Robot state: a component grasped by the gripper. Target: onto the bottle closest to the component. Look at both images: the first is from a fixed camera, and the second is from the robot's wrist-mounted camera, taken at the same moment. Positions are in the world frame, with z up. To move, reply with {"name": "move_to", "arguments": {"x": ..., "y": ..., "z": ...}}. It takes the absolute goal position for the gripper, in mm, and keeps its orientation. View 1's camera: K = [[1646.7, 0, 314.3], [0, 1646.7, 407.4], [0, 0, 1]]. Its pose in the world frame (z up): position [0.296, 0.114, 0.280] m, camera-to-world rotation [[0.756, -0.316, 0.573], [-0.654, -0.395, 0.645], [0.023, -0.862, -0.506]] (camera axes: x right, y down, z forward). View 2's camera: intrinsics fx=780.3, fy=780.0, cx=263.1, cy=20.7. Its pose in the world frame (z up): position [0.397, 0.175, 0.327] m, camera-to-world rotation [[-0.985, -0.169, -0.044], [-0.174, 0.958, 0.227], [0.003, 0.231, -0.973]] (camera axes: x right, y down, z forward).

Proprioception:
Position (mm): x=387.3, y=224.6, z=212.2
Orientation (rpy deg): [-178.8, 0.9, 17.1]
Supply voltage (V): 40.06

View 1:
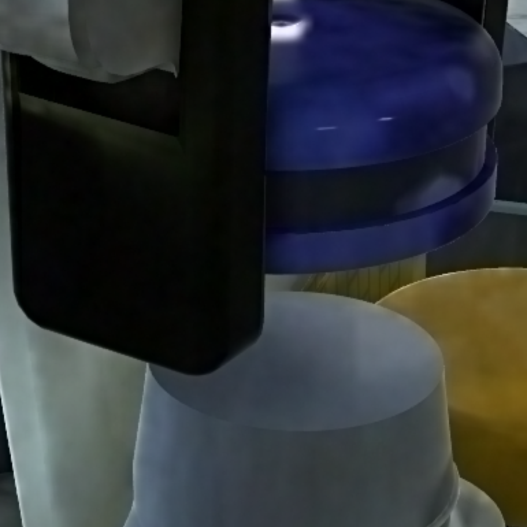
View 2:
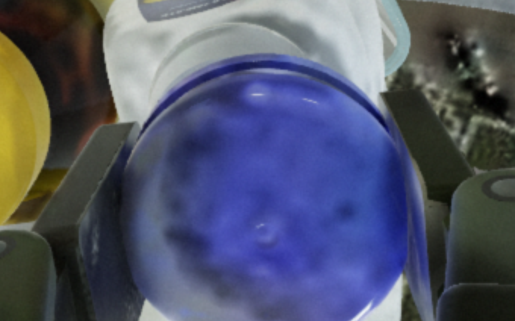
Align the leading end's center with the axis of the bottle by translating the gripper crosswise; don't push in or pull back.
{"name": "move_to", "arguments": {"x": 392.1, "y": 227.3, "z": 212.2}}
